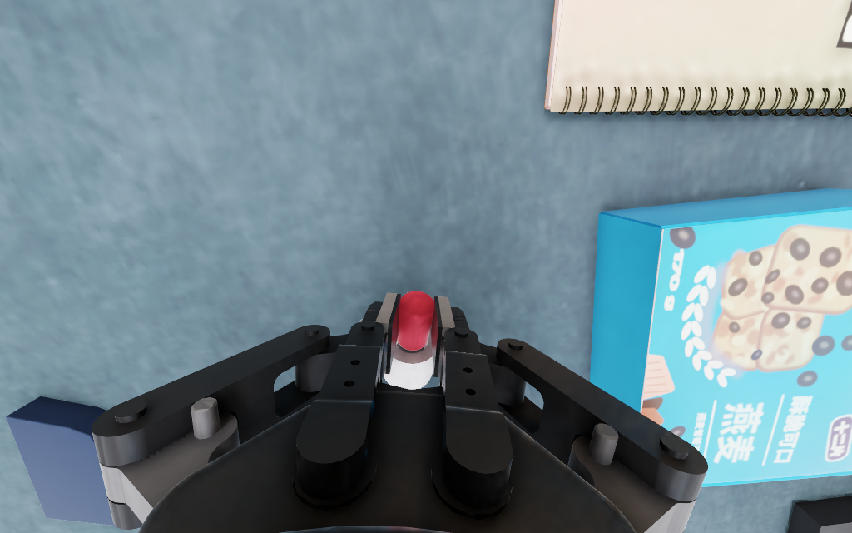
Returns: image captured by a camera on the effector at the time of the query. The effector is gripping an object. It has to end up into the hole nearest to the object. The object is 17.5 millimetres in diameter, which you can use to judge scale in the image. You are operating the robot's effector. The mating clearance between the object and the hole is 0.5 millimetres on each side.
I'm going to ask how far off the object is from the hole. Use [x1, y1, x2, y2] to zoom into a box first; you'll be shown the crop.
[350, 280, 450, 380]
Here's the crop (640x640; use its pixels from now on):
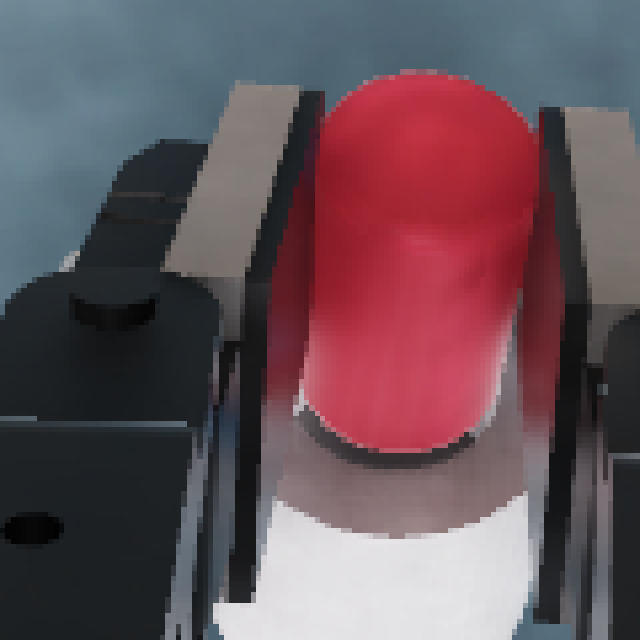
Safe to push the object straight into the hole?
Yes. It's lined up and straight, so push it straight in.
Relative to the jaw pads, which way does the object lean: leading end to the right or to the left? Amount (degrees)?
left, 3°
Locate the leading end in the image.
[397, 369]
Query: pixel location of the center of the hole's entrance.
[392, 375]
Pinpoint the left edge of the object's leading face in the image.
[294, 355]
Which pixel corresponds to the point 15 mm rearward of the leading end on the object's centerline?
[413, 262]
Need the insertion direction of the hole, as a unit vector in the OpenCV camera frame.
[-0.11, 0.73, 0.68]
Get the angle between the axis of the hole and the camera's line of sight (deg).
34°
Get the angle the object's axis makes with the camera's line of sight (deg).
34°
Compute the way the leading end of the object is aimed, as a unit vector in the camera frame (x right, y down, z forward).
[-0.12, 0.73, 0.68]
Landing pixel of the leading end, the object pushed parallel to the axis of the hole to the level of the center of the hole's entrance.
[396, 377]
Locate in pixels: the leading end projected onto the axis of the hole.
[393, 368]
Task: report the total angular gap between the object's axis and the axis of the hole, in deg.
0°
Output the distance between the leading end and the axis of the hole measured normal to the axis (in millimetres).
0 mm
